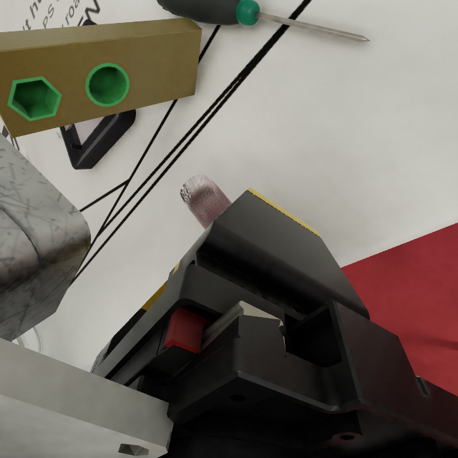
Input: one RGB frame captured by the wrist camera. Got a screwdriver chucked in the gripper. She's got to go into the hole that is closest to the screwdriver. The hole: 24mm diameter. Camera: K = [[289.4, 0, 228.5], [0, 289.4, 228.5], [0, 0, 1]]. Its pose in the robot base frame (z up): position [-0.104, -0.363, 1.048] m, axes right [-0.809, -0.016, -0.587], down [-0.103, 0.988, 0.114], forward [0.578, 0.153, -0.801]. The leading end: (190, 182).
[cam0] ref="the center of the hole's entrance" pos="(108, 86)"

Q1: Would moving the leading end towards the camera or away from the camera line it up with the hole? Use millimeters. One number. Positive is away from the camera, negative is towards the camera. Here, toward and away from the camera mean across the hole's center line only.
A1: -0.2
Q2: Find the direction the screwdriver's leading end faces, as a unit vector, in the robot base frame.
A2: [0.70, -0.70, 0.11]
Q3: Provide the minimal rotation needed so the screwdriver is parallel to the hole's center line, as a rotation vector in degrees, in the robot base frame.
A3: [4, 5, 5]
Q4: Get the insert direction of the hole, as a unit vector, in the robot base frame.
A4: [0.76, -0.64, 0.00]
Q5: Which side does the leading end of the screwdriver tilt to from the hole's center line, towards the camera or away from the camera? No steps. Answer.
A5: towards
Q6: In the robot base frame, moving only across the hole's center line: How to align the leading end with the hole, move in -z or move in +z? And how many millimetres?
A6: 0.1 mm +z
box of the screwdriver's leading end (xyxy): [178, 171, 202, 193]
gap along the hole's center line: 91.9 mm
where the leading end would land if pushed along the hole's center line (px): (108, 86)
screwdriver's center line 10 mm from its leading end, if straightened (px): (201, 195)
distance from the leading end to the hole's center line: 0.2 mm
